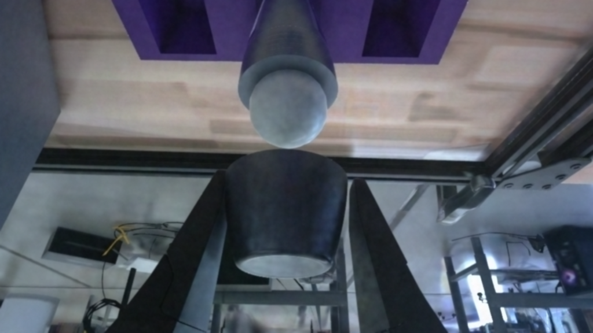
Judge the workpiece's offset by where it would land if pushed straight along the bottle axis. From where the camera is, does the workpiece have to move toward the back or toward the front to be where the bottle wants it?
back
